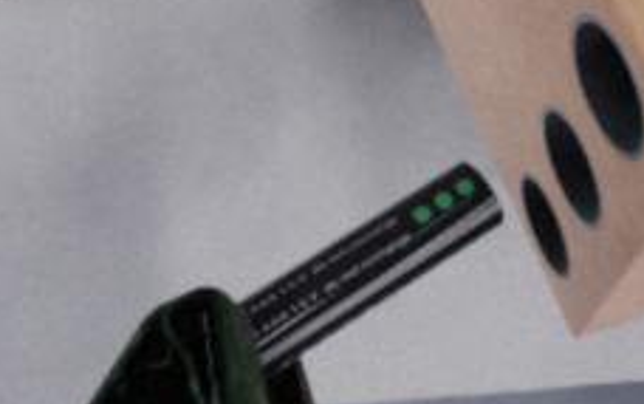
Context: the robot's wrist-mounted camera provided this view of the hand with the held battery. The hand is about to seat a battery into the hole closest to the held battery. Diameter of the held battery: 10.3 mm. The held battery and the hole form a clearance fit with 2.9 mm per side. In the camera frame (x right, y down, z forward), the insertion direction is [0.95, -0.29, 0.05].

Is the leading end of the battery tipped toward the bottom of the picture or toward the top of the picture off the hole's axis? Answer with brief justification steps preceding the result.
Leading end at (482, 190)
30 mm back along its center line: (302, 307)
If it were straight, that would be at (277, 255)
The difference has a component of 56.1 px toward the bottom of the picture
At about 7.58 px/mm, that's 56.1 / 7.58 = 7.4 mm
Its tail end leans asin(7.4 / 30) = 14° that way, so its leading end points toward the top of the picture
Final answer: up
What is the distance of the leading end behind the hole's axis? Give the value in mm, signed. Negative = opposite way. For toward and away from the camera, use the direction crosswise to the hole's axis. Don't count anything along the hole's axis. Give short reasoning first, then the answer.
Leading end at (482, 190), hole at (570, 167)
Gap along the axis ≈ 12.8 mm
Pushed straight in, it lands at (568, 162)
Its miss has a component of 0.2 px away from the viewer
Scale that way ≈ 2.16 px/mm
Offset = 0.2 / 2.16 = 0.1 mm
Final answer: 0.1
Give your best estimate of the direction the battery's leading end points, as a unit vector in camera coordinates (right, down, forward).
[0.85, -0.49, 0.18]
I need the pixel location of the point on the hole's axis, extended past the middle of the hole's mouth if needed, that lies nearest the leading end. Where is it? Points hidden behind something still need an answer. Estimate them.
(484, 195)
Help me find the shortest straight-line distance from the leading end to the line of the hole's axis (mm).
0.7 mm
